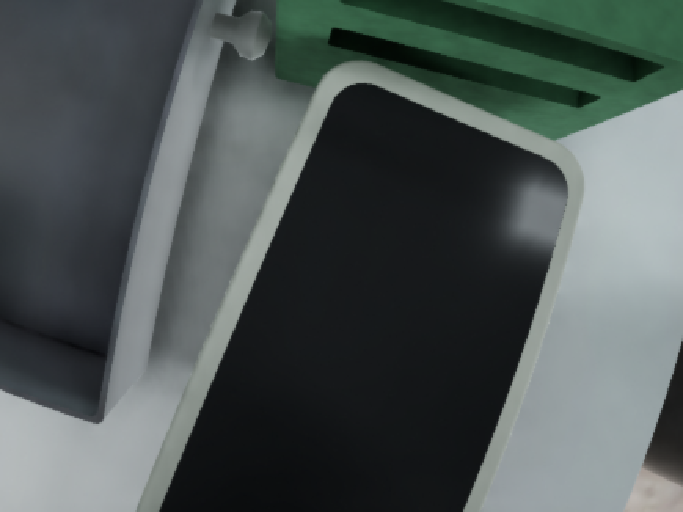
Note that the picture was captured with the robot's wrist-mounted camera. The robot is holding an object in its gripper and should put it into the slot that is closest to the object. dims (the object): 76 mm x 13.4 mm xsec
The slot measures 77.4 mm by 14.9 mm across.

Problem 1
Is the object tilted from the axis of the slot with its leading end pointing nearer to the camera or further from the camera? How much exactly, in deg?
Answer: 8° further

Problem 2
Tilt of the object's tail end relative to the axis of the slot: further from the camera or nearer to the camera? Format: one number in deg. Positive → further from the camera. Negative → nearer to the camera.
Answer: -8

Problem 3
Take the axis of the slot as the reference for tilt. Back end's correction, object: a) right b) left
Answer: a

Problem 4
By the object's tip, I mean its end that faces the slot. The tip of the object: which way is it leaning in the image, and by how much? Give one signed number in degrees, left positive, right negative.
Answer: -8°

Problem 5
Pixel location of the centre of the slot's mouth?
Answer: [467, 71]

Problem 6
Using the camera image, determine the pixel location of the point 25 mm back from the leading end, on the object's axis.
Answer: [433, 196]

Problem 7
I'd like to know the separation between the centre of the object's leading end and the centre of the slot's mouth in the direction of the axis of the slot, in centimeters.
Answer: 1.13

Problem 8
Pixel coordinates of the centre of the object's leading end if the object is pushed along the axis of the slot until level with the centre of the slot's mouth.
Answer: [469, 71]

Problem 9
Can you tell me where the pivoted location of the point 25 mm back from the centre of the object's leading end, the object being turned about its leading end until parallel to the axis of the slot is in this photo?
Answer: [447, 202]
